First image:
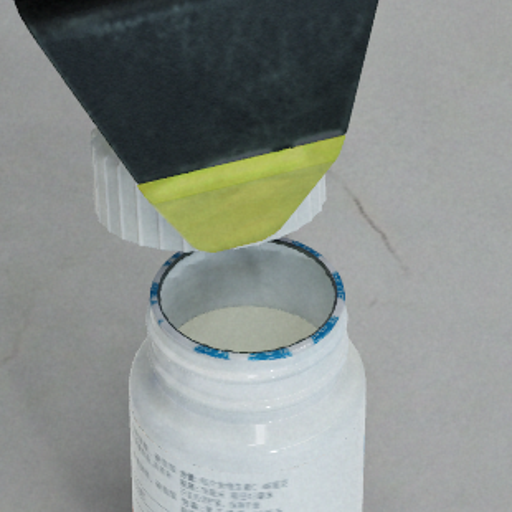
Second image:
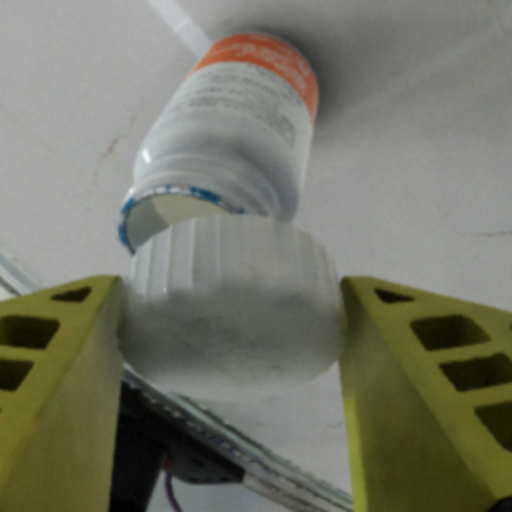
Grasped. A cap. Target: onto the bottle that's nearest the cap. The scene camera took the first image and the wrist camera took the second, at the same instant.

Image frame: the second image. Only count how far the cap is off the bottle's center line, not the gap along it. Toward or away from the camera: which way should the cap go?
Away from the camera
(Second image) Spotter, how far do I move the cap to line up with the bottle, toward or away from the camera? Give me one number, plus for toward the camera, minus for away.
-6.9 mm
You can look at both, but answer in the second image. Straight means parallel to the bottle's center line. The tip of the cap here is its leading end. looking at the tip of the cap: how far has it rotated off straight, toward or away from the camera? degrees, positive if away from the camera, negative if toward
+4°
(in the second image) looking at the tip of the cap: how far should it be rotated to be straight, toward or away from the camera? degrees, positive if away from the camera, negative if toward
-4°
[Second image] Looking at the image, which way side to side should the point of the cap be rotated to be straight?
Right
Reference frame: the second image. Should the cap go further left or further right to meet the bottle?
left
